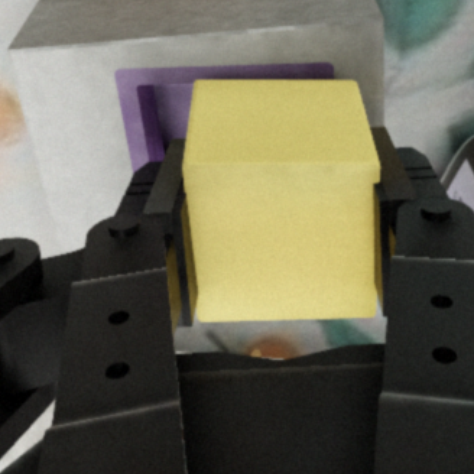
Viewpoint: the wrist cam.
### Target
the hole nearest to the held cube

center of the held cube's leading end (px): (279, 149)
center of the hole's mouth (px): (234, 155)
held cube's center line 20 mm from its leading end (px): (281, 201)
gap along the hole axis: 3 mm
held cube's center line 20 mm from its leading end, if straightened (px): (285, 207)
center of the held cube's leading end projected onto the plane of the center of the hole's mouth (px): (278, 141)

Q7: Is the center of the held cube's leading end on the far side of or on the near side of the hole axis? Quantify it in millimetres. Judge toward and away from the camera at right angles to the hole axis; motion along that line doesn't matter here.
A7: near side, 3 mm

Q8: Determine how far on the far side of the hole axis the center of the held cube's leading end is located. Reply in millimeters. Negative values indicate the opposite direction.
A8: -3

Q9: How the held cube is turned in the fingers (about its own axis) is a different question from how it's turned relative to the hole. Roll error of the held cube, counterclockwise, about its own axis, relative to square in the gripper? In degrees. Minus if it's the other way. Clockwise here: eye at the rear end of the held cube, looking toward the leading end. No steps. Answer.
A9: -1

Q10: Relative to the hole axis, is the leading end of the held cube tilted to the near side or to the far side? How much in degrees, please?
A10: far side, 4°

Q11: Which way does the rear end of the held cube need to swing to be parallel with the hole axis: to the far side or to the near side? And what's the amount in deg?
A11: far side, 4°
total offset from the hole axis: 11 mm
